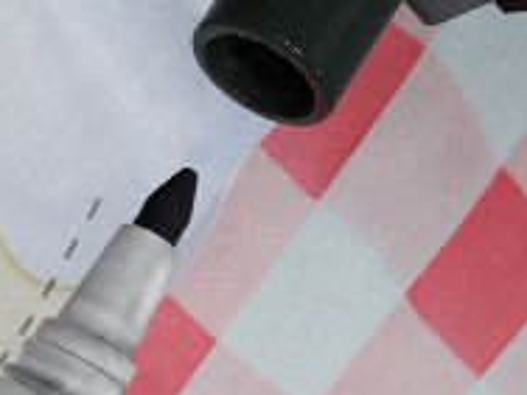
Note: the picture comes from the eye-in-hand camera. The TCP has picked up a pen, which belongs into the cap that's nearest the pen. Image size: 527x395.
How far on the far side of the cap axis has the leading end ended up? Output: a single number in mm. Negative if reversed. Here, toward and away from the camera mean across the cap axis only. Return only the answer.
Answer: -3.2
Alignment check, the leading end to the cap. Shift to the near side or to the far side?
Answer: Far side
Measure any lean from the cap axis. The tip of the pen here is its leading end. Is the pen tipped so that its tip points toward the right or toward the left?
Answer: Its tip points toward the left.
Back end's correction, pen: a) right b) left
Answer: b
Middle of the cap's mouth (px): (259, 77)
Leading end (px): (191, 170)
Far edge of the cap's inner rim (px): (244, 100)
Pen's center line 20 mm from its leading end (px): (85, 351)
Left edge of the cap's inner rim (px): (206, 44)
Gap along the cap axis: 11.5 mm
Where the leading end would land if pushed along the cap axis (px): (261, 62)
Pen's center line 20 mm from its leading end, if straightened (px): (77, 346)
